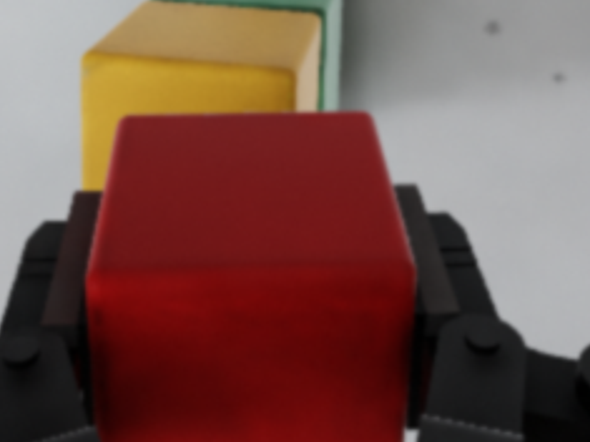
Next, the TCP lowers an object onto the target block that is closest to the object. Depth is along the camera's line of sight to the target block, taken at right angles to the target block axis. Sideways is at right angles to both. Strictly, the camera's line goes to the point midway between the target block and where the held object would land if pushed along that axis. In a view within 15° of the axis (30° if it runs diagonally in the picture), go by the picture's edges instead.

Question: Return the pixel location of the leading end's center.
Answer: x=246, y=217

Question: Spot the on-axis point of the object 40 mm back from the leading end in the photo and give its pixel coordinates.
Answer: x=251, y=371

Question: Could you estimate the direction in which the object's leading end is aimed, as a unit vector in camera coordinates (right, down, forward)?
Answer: [-0.06, -0.36, 0.93]

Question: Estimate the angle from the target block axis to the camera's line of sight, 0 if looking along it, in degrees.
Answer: 28°

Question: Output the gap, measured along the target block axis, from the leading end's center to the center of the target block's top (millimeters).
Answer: 22.7 mm

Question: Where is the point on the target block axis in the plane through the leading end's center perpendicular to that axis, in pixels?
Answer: x=154, y=215

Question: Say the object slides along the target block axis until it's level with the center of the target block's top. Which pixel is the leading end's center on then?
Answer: x=266, y=168

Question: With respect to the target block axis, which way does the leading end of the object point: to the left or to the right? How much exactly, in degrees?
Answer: Left, 14°

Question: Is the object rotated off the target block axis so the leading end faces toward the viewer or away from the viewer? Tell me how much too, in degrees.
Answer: Toward, 2°

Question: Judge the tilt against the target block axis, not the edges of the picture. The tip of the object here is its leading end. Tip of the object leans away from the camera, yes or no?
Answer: No

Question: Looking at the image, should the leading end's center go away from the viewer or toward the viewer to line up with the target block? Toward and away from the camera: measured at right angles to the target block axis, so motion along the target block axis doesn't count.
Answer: Away

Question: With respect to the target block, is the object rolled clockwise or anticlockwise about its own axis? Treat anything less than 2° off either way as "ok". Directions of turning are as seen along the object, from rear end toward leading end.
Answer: ok
